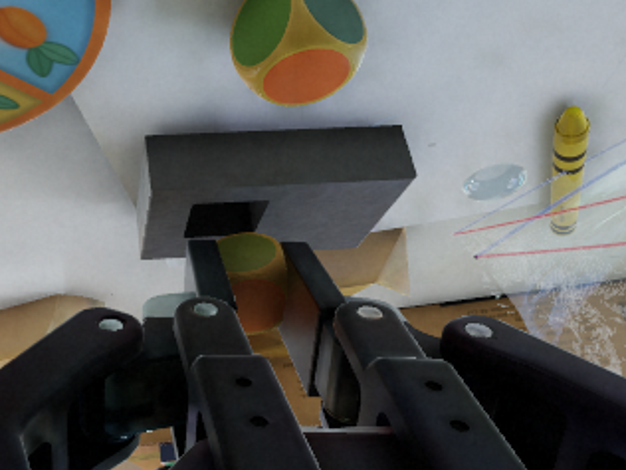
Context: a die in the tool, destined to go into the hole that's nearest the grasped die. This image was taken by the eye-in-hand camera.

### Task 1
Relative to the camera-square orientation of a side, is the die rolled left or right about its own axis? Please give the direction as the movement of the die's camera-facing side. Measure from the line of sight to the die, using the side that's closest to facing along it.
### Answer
Right
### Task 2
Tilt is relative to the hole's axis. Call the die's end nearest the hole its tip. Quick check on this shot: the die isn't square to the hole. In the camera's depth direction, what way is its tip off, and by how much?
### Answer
Away from the camera, 33°
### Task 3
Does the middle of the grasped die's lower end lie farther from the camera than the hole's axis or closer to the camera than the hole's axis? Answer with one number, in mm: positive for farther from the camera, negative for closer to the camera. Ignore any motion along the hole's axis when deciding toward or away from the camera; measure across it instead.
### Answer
-0.8
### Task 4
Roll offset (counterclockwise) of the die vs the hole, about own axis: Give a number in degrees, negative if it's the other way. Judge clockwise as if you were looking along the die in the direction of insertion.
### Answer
12
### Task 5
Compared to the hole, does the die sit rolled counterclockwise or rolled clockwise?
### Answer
Counterclockwise
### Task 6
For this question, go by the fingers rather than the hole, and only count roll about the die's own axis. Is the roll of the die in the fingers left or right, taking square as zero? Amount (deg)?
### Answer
13° left
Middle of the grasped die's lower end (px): (241,261)
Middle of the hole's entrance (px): (224,220)
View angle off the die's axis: 35°
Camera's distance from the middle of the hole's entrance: 18.7 cm
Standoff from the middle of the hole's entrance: 13.5 mm
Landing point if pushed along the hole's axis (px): (233,217)
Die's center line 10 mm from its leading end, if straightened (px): (247,296)
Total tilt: 33°
